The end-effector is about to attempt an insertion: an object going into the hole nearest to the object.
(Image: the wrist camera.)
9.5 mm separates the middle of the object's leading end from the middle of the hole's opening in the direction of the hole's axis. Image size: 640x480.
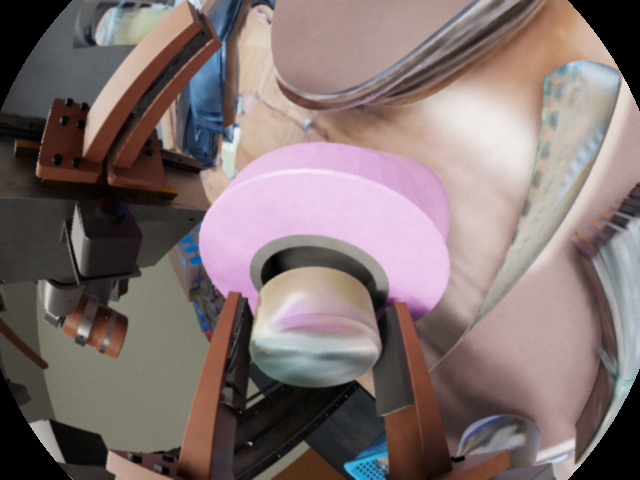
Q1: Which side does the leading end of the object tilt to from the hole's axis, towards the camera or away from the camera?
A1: Away

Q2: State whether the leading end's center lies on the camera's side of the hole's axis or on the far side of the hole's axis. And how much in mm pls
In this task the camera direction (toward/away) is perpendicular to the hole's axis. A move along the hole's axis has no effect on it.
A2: Far side, 3 mm

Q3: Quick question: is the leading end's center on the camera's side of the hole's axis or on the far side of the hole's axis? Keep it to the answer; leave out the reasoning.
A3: Far side

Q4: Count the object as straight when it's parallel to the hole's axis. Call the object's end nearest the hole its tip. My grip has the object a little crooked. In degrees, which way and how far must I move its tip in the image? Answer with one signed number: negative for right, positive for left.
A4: -9°

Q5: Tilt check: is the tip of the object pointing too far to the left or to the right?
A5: left
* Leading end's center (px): (314, 314)
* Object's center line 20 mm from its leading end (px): (315, 356)
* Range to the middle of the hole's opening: 9.9 cm
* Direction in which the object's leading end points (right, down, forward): [-0.03, -0.52, 0.85]
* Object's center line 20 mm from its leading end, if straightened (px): (305, 360)
